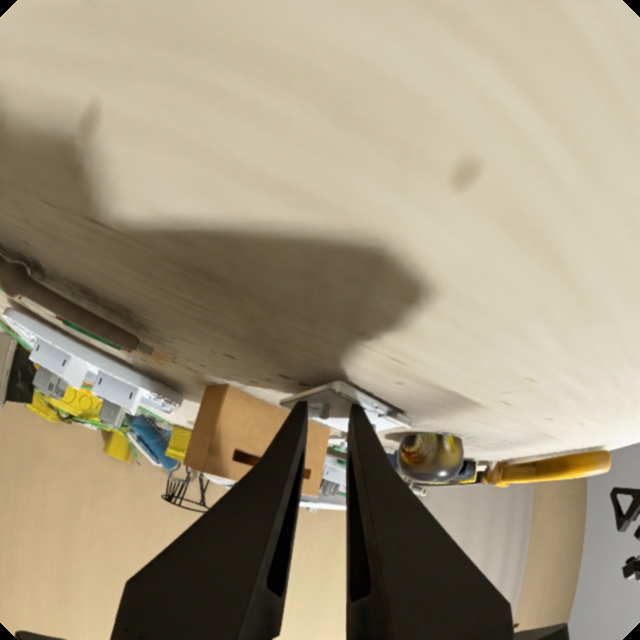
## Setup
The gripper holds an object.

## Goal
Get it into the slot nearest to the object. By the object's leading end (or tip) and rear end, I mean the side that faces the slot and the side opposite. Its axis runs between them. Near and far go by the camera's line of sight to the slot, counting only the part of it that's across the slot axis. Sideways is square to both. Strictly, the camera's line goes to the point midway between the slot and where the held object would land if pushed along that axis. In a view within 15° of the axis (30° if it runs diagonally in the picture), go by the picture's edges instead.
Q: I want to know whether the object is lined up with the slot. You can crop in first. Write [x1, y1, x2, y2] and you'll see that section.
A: [190, 250, 460, 520]
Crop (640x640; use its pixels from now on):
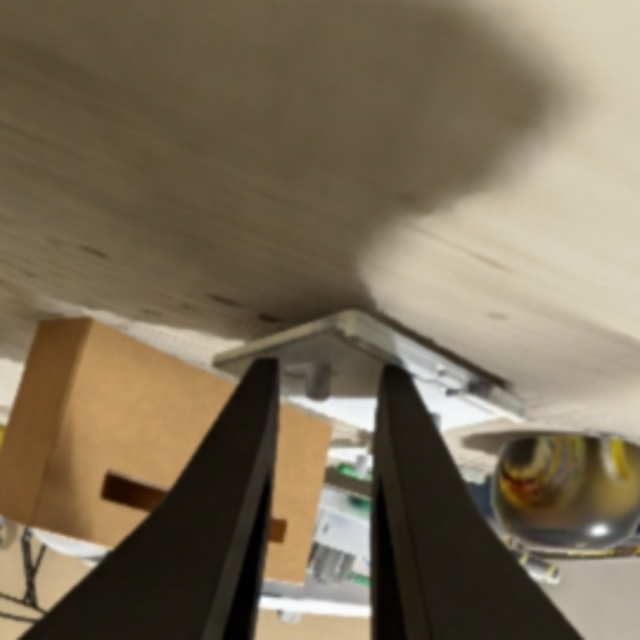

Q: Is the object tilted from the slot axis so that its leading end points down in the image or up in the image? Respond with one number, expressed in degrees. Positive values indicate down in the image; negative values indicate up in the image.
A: 9

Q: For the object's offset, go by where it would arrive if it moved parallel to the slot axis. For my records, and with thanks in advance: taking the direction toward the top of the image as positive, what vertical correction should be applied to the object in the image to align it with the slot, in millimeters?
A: -20.8 mm

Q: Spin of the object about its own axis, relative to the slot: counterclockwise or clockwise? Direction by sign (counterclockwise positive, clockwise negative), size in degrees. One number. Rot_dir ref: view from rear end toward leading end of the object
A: 0
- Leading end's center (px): (312, 404)
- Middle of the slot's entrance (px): (203, 512)
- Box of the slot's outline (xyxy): [98, 467, 288, 544]
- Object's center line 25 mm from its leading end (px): (443, 372)
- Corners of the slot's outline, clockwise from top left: (106, 467), (288, 519), (283, 544), (98, 498)
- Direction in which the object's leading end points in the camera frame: [-0.73, 0.37, 0.58]
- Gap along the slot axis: 29.3 mm
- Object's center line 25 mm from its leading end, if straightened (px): (448, 401)
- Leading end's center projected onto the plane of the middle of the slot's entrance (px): (194, 402)
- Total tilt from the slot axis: 9°
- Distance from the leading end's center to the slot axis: 21.4 mm
